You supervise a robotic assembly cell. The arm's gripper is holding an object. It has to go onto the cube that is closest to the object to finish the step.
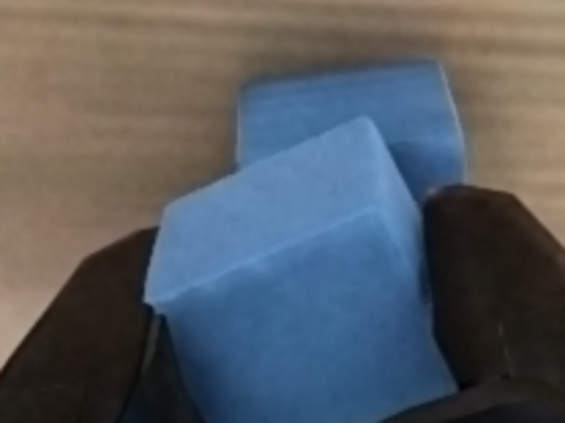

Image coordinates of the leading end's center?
[313, 250]

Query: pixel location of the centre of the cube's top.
[359, 247]

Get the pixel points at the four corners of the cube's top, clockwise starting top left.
[234, 161], [464, 135], [477, 327], [261, 352]

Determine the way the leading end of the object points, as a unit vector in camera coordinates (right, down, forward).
[0.01, -0.36, 0.93]

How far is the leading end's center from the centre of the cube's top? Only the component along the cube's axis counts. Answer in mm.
3.4 mm

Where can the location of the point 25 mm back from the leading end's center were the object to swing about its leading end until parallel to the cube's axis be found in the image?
[324, 360]

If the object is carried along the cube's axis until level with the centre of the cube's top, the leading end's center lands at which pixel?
[312, 237]

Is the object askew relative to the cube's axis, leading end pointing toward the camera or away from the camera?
away

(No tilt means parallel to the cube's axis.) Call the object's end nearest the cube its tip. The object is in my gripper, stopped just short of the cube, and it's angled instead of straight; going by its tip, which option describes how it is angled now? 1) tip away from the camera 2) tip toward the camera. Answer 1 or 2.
1

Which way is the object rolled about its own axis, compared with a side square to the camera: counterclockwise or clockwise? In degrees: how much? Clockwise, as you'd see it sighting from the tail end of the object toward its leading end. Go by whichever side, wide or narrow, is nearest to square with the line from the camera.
counterclockwise, 29 degrees

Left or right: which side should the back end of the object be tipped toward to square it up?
Right

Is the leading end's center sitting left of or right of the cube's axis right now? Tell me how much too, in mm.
left, 6.0 mm

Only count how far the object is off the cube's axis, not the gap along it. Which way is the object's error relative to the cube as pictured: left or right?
Left

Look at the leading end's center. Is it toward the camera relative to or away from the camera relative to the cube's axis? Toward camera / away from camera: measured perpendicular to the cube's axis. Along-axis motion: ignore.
toward

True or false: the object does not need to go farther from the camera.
False

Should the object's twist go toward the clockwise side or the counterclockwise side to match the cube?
clockwise

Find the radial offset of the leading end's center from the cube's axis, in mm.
6.5 mm
